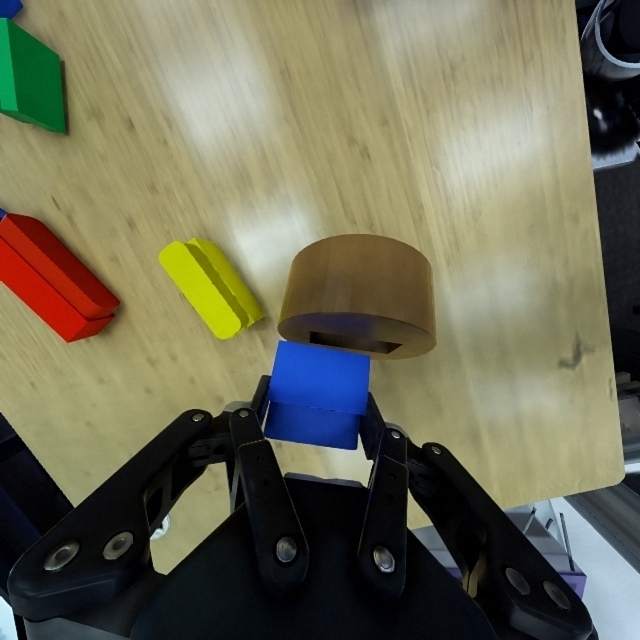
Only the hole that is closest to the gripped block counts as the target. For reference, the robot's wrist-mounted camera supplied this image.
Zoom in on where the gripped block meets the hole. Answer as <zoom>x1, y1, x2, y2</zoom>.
<zoom>190, 260, 440, 510</zoom>
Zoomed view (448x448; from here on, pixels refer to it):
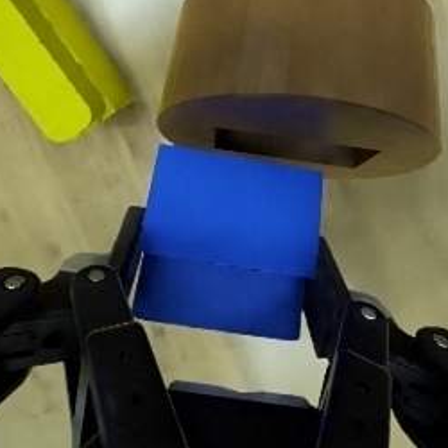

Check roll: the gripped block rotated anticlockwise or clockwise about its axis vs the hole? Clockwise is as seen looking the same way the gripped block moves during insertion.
clockwise

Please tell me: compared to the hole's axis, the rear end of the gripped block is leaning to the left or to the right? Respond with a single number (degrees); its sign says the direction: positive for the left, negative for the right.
1

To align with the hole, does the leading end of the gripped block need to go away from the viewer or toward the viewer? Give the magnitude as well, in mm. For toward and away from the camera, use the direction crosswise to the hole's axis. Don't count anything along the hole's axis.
Can't tell exactly from this view: probably between 7 mm toward and 4 mm away. I'd look again from closer, or from another side.

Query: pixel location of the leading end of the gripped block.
[237, 165]

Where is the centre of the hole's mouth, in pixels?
[290, 149]

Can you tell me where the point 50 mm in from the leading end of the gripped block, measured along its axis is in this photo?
[218, 297]

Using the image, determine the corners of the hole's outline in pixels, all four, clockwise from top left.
[212, 126], [382, 150], [354, 168], [213, 148]

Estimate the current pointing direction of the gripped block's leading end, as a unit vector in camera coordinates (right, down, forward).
[0.15, -0.93, 0.35]

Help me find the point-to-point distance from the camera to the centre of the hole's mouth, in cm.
16.4 cm

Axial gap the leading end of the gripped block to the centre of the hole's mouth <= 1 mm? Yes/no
no

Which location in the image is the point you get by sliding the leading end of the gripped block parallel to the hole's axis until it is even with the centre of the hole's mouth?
[240, 144]

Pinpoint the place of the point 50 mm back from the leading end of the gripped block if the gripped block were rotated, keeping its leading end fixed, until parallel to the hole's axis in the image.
[219, 298]
